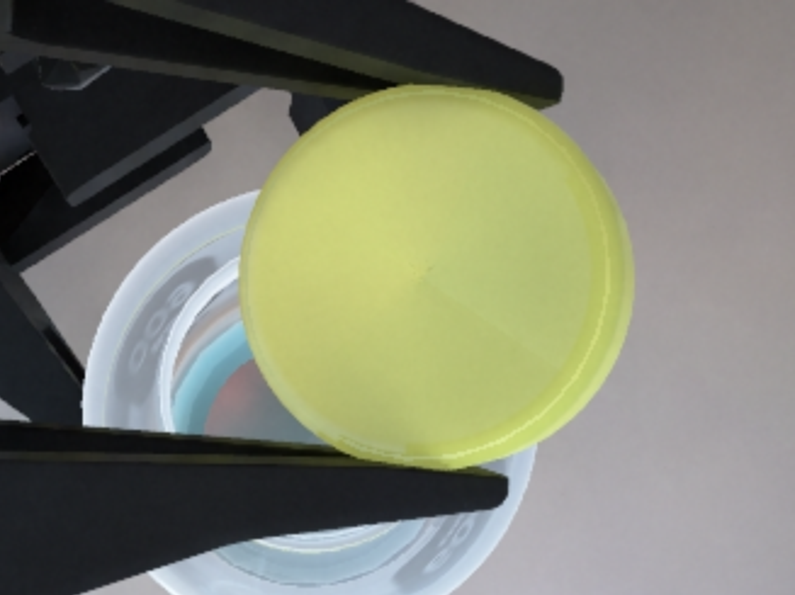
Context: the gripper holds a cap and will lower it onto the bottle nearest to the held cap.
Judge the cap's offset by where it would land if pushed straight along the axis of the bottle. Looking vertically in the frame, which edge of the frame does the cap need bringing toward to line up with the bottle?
The bottom edge

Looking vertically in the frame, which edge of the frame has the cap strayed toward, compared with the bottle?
The top edge

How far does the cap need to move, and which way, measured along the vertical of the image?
10.9 mm toward the bottom

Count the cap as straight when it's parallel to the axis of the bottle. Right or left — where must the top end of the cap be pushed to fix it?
It must be pushed to the right.

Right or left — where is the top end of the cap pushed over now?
It is pushed over to the left.

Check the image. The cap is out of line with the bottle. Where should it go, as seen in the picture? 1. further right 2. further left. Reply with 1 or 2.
2

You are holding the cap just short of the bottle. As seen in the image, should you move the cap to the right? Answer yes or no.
No

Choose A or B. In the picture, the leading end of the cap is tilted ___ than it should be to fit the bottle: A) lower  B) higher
B

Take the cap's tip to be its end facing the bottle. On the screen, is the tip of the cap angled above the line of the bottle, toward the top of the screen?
Yes
